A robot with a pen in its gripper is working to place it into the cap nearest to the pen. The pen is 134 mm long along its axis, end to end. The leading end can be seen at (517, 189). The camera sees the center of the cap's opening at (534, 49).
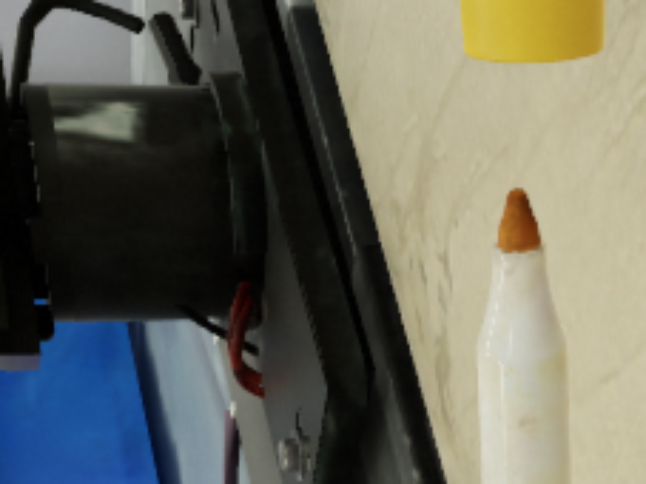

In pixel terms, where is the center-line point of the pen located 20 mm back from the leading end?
(525, 413)
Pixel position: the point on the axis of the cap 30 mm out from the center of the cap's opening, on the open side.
(547, 413)
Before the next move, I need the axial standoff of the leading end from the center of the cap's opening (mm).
10 mm
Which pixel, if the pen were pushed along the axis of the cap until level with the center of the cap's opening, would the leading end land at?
(511, 51)
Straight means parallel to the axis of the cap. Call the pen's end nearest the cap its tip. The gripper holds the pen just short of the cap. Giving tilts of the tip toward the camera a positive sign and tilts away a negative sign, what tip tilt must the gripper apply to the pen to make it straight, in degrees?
-4°
